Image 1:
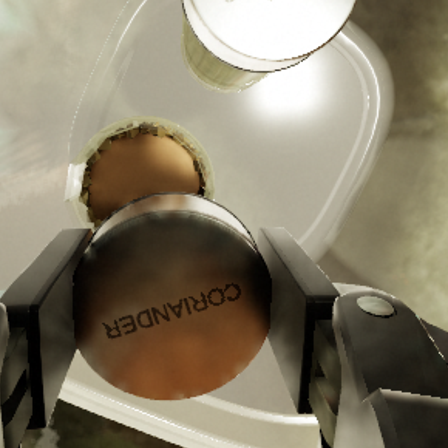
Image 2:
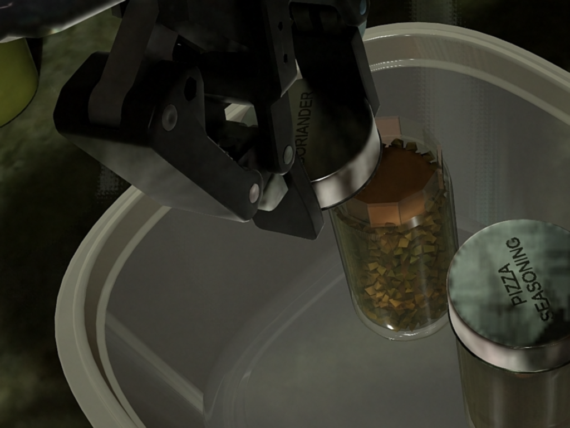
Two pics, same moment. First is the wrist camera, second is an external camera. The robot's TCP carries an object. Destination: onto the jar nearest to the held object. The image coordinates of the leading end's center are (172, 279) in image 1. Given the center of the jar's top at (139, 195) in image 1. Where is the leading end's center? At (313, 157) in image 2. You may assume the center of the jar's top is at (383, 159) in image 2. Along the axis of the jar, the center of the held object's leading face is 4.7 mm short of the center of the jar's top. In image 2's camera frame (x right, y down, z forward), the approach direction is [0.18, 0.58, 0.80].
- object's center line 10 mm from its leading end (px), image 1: (172, 299)
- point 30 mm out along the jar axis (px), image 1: (123, 224)
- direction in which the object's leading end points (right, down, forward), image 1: [-0.07, -0.15, 0.99]
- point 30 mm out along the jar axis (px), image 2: (372, 97)
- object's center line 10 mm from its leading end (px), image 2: (306, 137)
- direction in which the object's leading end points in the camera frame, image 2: [0.23, 0.59, 0.78]
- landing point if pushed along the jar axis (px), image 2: (315, 166)
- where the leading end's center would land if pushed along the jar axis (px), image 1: (172, 272)

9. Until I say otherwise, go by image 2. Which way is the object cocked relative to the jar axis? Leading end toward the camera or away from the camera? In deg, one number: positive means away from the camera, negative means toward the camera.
-1.3

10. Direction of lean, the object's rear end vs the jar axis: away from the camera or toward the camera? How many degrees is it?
away, 1.3 deg

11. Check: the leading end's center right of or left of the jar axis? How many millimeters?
left, 21.6 mm

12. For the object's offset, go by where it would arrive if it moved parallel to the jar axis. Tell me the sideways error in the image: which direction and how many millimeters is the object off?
Left, 21.6 mm

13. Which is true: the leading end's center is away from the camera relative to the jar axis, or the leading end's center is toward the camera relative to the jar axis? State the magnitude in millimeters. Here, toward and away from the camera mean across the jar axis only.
away, 3.4 mm

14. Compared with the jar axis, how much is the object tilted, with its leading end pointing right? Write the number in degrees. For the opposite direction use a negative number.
2.7
